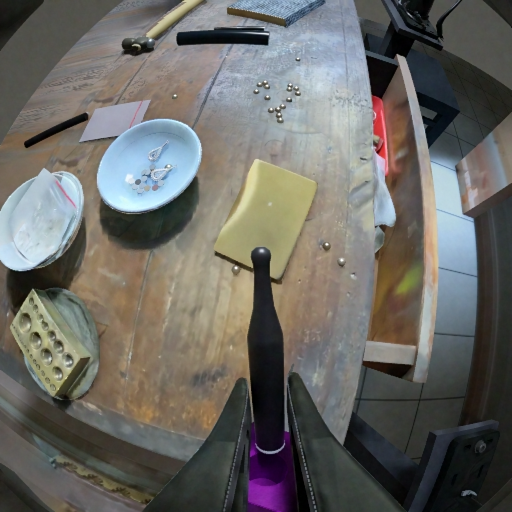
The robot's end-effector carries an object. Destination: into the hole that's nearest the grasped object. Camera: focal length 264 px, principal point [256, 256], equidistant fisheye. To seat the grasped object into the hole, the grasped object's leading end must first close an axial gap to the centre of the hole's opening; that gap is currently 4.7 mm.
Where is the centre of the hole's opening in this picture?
[266, 468]
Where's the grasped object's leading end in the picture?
[270, 446]
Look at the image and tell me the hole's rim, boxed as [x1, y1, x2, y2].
[244, 452, 287, 486]
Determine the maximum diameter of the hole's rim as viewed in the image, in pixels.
44
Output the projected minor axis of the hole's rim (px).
34
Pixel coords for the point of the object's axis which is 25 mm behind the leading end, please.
[268, 407]
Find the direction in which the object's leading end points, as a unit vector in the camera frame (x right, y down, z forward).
[0.06, 0.99, 0.14]
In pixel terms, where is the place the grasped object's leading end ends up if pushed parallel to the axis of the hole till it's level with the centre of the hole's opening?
[269, 451]
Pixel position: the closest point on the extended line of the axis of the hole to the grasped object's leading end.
[267, 463]
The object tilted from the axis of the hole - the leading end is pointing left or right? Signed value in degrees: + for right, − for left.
7.1
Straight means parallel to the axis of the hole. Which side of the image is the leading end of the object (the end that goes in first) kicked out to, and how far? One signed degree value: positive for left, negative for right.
-7.1°
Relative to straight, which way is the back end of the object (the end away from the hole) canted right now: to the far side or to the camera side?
Far side
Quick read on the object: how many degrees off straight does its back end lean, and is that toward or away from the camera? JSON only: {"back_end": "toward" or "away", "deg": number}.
{"back_end": "away", "deg": 4.6}
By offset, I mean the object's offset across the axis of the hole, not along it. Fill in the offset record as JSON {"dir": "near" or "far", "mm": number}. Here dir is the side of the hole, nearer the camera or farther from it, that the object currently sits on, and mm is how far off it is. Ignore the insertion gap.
{"dir": "far", "mm": 10}
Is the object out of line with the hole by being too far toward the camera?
No
